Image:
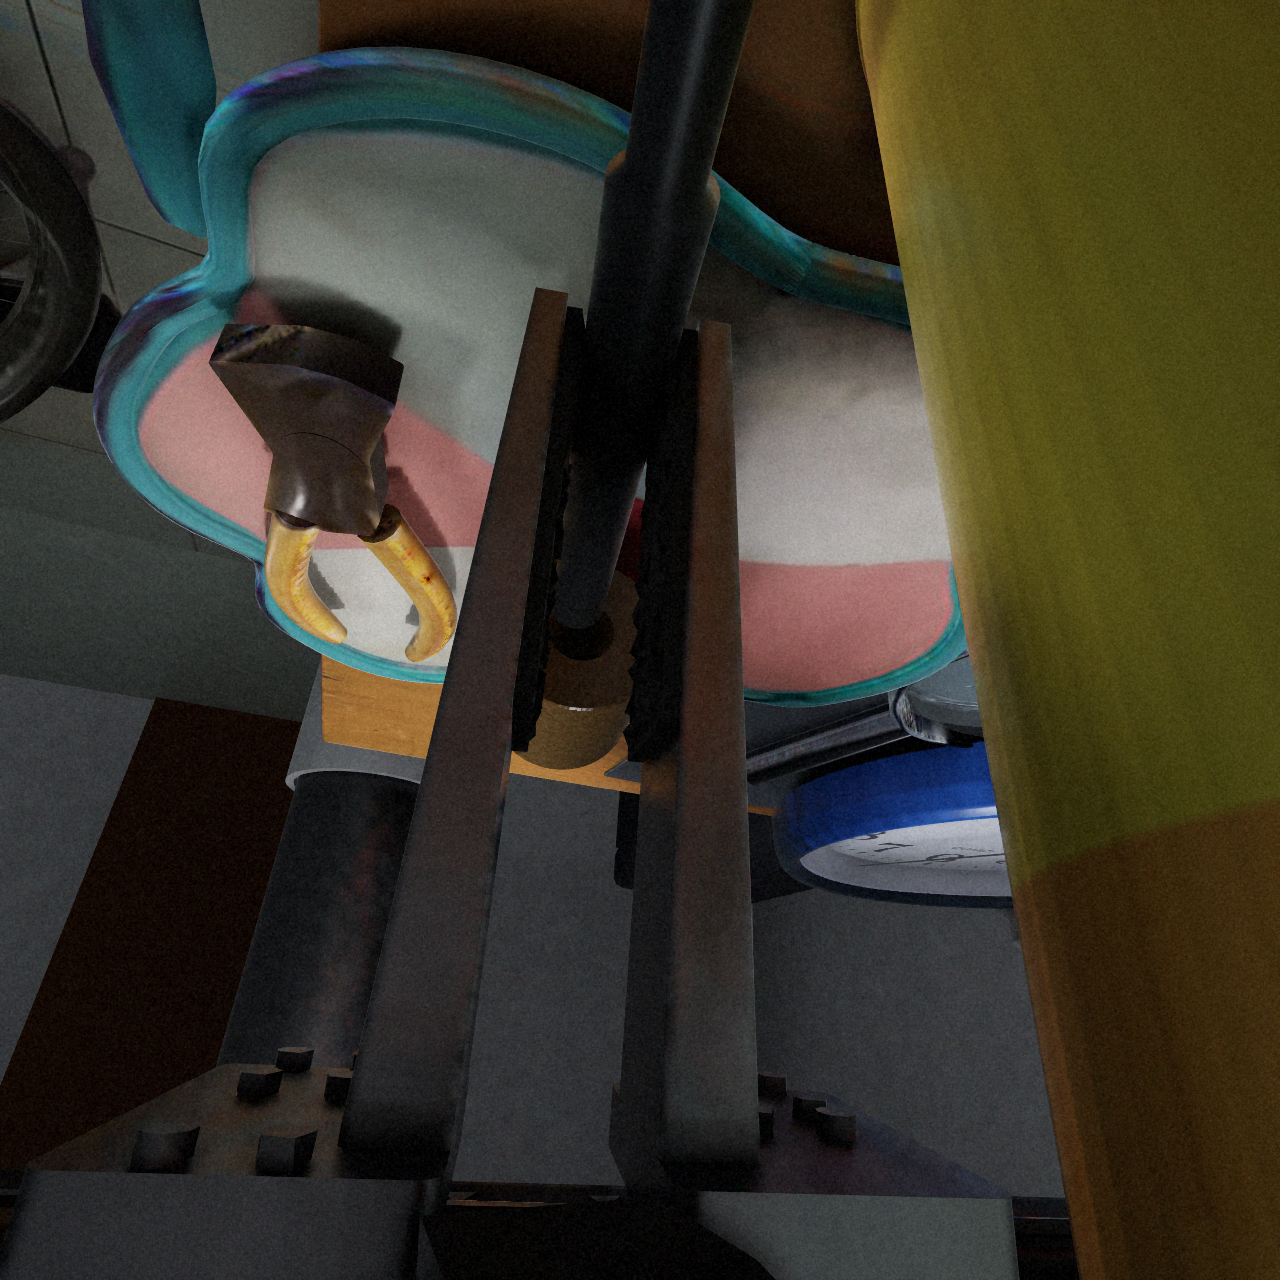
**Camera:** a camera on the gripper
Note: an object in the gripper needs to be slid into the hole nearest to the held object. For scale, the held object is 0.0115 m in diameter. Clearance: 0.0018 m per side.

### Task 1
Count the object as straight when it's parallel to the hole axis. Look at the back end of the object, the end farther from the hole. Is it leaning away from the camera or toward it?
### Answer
Toward it

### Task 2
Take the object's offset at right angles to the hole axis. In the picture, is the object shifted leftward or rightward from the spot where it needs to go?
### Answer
It's shifted leftward.

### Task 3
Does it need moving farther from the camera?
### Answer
No.

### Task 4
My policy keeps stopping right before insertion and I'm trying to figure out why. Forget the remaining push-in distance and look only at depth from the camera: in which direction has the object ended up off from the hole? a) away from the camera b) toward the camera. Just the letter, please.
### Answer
a
